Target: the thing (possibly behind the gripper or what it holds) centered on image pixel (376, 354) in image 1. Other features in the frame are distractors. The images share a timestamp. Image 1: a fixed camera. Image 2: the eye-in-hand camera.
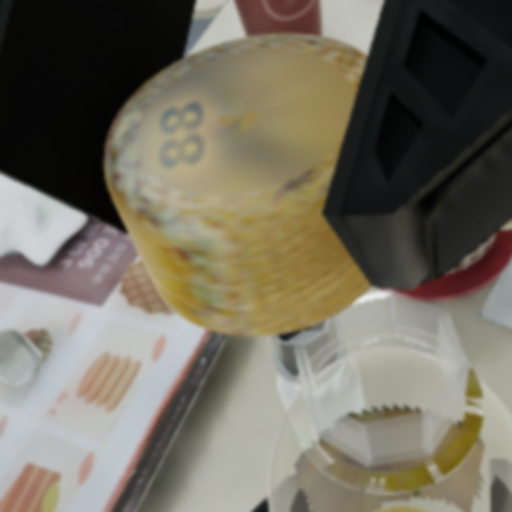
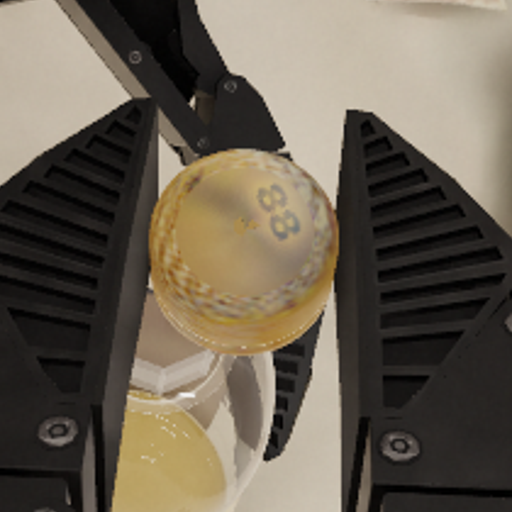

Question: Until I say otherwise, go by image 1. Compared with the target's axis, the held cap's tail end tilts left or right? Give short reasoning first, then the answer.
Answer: Leading end at (267, 234)
10 mm back along its center line: (253, 170)
If it were straight, that would be at (246, 169)
The difference has a component of 7.0 px right
At about 9.25 px/mm, that's 7.0 / 9.25 = 0.8 mm
Its tail end leans asin(0.8 / 10) = 5° that way, so its leading end points left
So: right

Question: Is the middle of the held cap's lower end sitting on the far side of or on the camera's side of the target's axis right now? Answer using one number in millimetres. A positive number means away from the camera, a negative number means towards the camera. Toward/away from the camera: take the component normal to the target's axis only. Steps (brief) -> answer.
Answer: Image 1: leading end at (267, 234), target at (376, 354)
Image 2: leading end at (242, 268), target at (163, 309)
Let g be the gap along the axis, d the offset away from image 1's camera, and s the offset to the right in image 1
s ≈ -10.6 mm
In image 1 it looks 16.4 mm out along the axis: 0.53 g + 0.84 d + 0.1 s = 16.4
In image 2 it looks 8.8 mm out along the axis: 0.33 g - 0.79 d - 0.52 s = 8.8
Solving: g = 23.8 mm, d = 5.8 mm
So: 5.8

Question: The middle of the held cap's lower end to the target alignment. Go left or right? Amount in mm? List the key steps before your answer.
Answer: Leading end at (267, 234), target at (376, 354)
Gap along the axis ≈ 23.7 mm
Pushed straight on, it lands at (301, 340)
Its miss has a component of 69.7 px left
Scale that way ≈ 6.6 px/mm
Offset = 69.7 / 6.6 = 10.6 mm
So: right, 10.6 mm

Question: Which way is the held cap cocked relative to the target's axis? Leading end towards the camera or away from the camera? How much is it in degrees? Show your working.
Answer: If it were straight, the held cap would be seen about 47° from end-on
It's seen about 44° from end-on
Its tail end leans 47 - 44 = 3° towards the camera, so its leading end points away from the camera
So: away, 3°
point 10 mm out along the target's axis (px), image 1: (371, 315)
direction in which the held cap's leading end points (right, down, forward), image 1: [0.20, 0.50, 0.84]
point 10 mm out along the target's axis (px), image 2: (166, 290)
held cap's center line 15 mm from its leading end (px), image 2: (244, 234)
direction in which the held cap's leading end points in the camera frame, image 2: [-0.08, 0.43, 0.90]
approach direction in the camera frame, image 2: [-0.17, 0.43, 0.89]
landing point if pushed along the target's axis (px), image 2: (228, 314)
